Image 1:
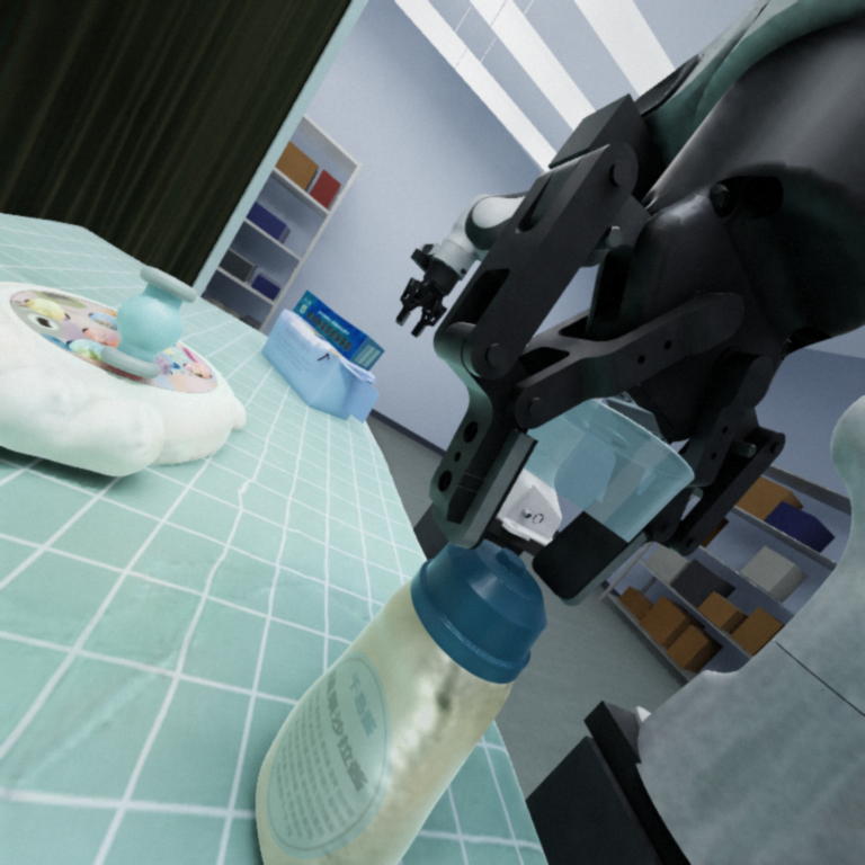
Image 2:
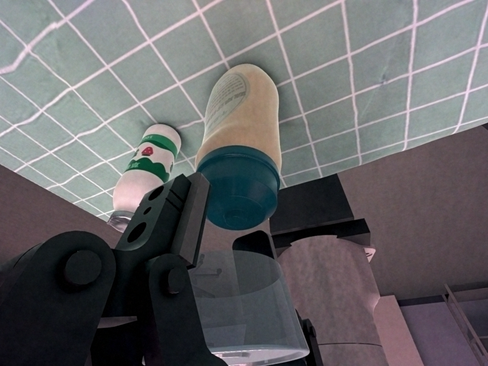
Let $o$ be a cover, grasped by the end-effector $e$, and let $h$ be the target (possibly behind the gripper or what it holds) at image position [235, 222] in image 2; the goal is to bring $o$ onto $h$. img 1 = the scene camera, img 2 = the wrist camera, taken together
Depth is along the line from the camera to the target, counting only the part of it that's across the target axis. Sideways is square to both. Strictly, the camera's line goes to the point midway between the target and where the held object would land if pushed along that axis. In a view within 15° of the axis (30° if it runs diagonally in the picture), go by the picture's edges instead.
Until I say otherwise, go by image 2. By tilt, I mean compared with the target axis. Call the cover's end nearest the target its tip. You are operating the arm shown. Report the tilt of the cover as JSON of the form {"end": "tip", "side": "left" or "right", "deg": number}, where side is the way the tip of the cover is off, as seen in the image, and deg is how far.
{"end": "tip", "side": "left", "deg": 5}
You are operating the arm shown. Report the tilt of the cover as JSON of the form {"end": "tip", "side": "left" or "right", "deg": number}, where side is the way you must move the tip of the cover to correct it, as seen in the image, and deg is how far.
{"end": "tip", "side": "right", "deg": 5}
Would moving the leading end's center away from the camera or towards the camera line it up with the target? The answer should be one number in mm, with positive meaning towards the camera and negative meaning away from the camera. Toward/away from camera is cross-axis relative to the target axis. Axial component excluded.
-3
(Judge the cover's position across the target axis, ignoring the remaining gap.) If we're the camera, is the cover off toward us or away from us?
toward us
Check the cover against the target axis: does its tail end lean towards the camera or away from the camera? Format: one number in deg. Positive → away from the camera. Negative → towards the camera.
-1
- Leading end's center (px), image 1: (560,494)
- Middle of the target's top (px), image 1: (515,557)
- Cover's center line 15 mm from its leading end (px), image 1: (587,457)
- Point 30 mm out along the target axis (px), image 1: (568,491)
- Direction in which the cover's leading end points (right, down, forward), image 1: [-0.58, 0.81, 0.06]
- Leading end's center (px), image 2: (222,278)
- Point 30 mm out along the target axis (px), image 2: (232,286)
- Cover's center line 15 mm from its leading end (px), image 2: (222,322)
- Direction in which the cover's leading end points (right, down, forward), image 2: [-0.08, -0.72, 0.69]
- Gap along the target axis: 28 mm
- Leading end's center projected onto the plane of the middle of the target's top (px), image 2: (226,219)
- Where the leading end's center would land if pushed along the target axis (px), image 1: (509,557)
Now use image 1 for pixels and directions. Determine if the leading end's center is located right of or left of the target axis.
Left
